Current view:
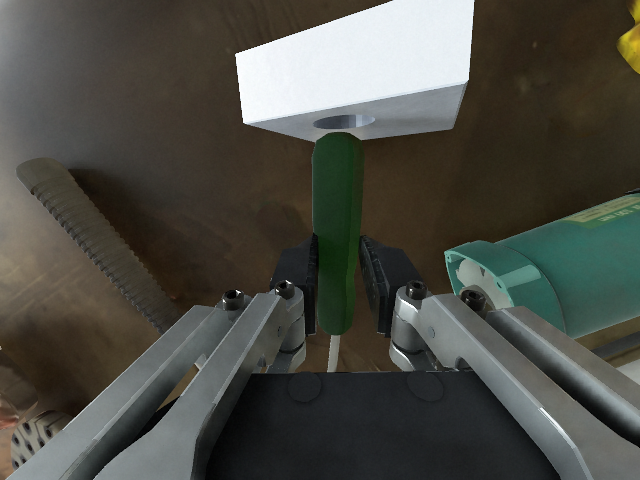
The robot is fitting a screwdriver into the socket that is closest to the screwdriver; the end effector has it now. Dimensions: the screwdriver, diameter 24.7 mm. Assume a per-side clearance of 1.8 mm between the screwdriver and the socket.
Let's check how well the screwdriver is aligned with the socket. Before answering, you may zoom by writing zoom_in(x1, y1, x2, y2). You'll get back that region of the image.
zoom_in(130, 60, 420, 350)
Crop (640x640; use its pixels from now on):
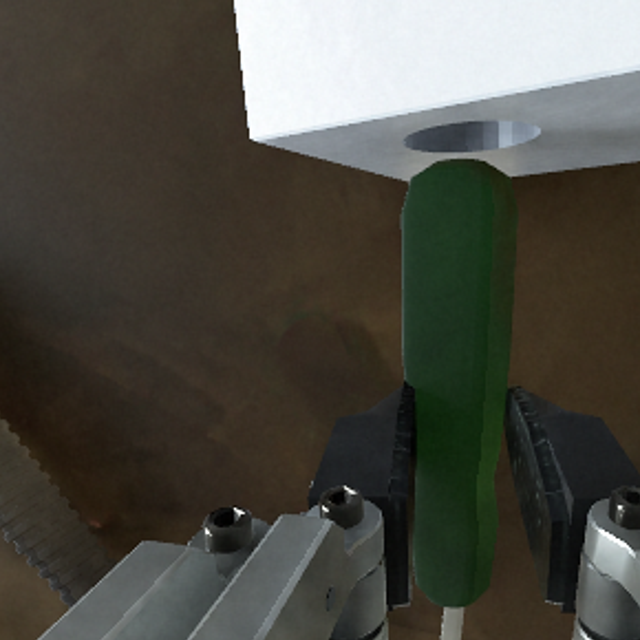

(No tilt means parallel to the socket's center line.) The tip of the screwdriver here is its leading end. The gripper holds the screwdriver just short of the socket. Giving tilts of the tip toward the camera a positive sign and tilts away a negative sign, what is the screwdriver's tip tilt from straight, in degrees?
-3.0°

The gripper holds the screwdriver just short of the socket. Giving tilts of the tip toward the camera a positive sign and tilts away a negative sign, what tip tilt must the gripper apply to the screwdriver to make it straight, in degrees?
+3.0°

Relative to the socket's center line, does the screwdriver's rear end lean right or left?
Left
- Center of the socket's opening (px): (470, 138)
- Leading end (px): (462, 164)
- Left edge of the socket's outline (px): (402, 143)
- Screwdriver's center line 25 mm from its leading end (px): (457, 286)
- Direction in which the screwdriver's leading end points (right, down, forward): [0.03, -0.98, -0.18]
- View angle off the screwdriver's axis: 77.8°
